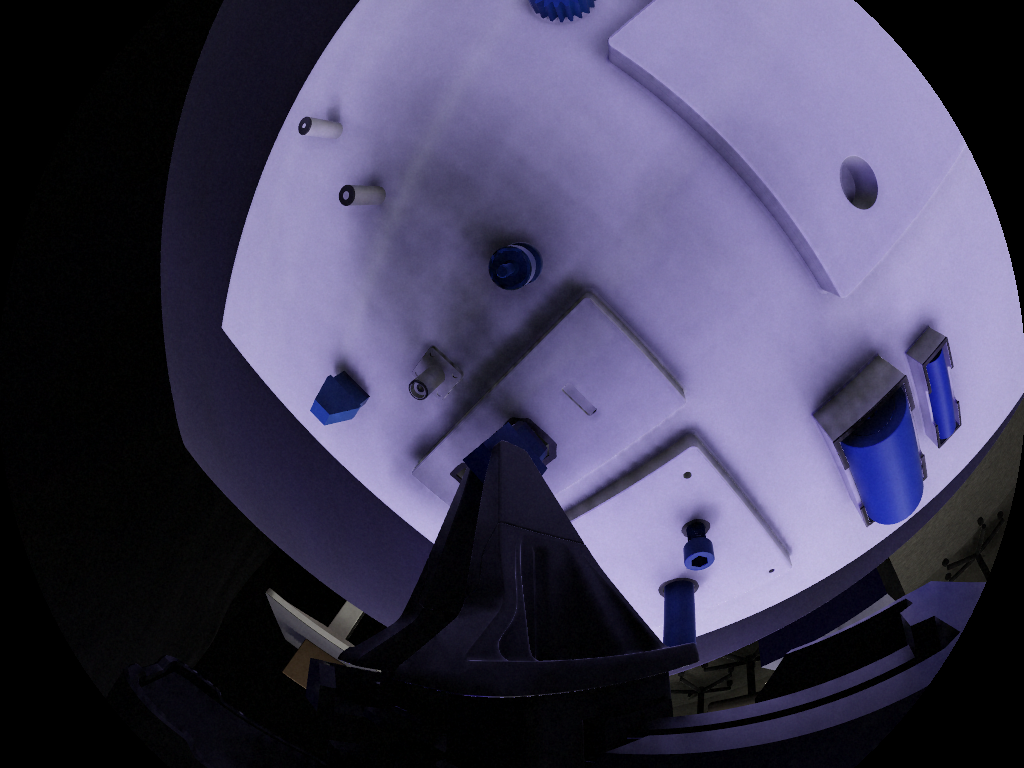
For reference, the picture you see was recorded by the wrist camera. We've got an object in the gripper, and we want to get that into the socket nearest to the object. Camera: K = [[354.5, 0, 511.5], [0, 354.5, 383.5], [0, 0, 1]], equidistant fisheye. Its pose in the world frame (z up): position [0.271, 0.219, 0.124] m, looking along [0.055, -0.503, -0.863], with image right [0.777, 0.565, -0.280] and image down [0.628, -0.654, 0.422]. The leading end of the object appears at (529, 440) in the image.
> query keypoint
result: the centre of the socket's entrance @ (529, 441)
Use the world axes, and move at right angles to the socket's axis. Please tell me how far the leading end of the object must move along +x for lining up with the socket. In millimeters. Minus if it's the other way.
1.1
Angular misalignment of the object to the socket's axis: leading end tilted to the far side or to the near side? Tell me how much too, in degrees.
1° to the far side
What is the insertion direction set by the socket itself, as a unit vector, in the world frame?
[0.00, 0.00, -1.00]
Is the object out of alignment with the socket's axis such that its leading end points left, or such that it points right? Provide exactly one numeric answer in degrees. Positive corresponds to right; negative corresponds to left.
12
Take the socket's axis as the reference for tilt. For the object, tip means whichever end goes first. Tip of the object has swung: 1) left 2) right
2
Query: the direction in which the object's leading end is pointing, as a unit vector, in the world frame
[0.21, 0.05, -0.98]
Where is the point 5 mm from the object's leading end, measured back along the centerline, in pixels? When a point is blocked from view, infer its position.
(523, 446)
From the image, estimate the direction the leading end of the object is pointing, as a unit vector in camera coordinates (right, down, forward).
[0.47, -0.31, 0.83]
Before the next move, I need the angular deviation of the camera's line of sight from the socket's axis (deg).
37
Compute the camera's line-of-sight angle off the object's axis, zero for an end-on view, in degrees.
38
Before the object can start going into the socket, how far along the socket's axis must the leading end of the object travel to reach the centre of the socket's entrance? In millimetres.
2.9 mm
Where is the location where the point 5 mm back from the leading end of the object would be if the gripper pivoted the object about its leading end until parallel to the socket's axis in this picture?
(526, 447)
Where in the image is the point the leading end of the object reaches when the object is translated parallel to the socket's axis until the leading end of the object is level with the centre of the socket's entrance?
(531, 435)
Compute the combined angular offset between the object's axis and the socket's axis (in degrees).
13
